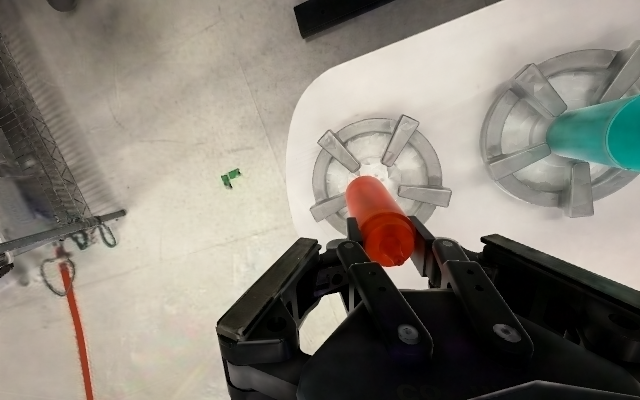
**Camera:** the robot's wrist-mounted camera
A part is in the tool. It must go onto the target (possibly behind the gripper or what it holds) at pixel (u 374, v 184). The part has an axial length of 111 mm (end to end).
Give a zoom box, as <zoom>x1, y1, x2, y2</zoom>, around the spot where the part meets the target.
<zoom>290, 160, 410, 280</zoom>
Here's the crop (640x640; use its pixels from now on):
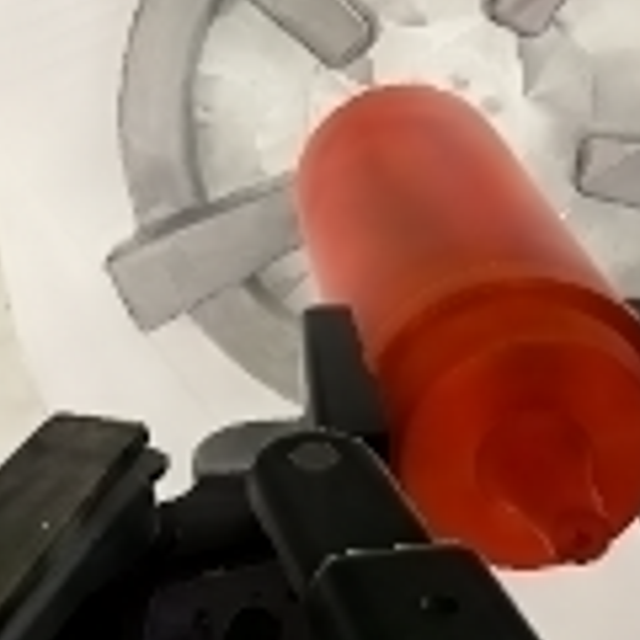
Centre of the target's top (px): [448, 130]
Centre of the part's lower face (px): [400, 185]
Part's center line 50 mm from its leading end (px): [454, 290]
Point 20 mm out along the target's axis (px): [448, 149]
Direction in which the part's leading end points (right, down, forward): [0.02, -0.30, 0.95]
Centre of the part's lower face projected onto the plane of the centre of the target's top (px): [407, 145]
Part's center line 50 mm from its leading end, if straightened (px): [387, 263]
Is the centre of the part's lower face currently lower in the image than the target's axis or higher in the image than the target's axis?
Lower
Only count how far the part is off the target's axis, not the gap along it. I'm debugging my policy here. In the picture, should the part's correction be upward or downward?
Upward
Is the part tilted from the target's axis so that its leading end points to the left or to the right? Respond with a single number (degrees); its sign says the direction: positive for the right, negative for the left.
-10
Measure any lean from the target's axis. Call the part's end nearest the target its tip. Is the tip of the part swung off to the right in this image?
No.
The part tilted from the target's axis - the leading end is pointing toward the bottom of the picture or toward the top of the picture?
Up
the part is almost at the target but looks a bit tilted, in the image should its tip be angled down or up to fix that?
its tip should be angled down.
